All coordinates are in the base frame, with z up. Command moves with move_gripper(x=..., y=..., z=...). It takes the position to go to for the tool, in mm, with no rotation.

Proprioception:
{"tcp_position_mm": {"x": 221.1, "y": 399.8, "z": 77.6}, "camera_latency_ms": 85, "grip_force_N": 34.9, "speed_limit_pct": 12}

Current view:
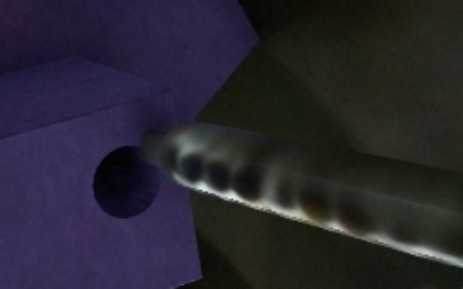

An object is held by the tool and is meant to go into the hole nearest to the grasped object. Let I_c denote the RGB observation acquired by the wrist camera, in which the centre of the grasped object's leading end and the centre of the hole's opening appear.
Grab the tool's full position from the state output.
{"x": 221.1, "y": 399.8, "z": 77.6}
